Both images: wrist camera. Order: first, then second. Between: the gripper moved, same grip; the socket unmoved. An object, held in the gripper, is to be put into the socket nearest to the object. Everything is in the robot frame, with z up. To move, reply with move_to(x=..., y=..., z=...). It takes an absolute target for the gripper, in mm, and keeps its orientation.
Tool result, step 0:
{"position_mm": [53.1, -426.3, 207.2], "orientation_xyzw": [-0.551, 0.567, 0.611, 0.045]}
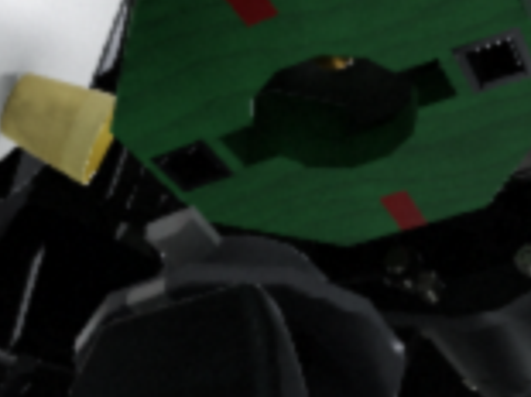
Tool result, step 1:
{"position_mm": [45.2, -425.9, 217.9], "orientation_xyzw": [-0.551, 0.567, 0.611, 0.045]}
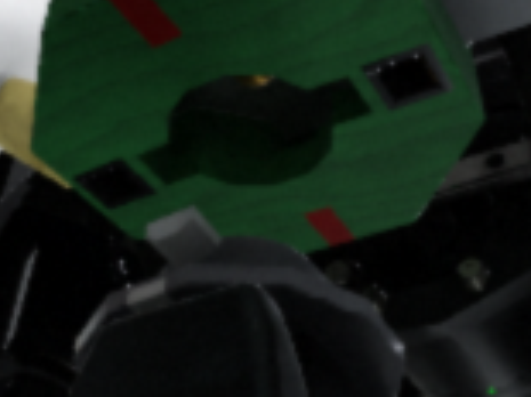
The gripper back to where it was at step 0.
move_to(x=53.1, y=-426.3, z=207.2)
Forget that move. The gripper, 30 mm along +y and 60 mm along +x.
move_to(x=105.2, y=-395.9, z=217.9)
